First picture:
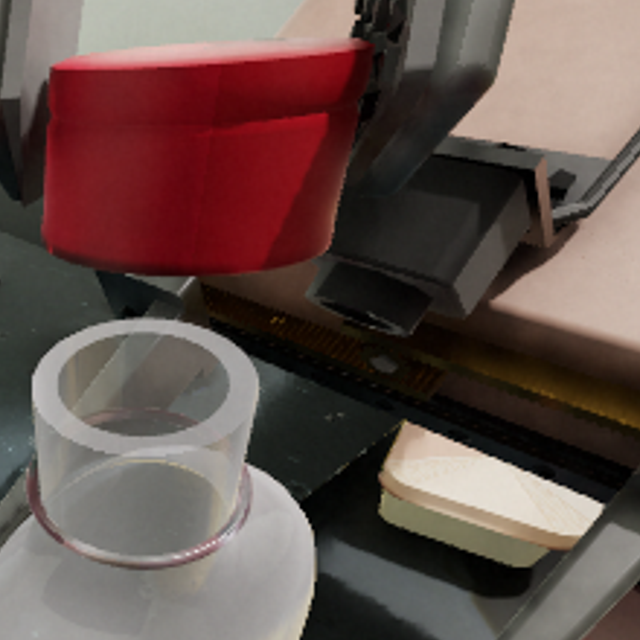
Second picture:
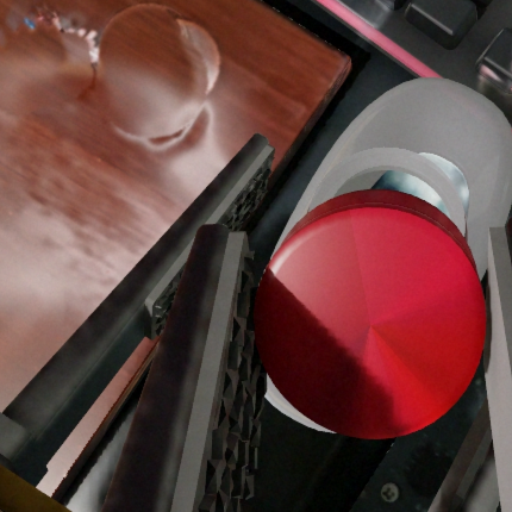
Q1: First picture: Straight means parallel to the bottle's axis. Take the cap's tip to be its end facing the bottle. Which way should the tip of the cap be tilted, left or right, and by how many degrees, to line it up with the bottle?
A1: Right, 3 degrees
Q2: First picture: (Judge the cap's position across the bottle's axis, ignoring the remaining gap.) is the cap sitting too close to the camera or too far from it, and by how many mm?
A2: too far from the camera, 11.0 mm
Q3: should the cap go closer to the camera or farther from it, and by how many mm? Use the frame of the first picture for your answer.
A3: closer to the camera, 11.0 mm
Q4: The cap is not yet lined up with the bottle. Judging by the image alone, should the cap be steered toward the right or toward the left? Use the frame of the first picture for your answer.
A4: Toward the left
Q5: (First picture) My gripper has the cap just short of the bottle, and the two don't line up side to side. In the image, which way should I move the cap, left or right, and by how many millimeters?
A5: Left, 2.6 mm
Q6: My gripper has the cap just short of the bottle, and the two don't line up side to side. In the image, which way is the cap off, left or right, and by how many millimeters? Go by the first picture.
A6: Right, 2.6 mm
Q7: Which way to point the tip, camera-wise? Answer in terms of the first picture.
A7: Away from the camera.
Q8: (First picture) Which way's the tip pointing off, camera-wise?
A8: Toward the camera.
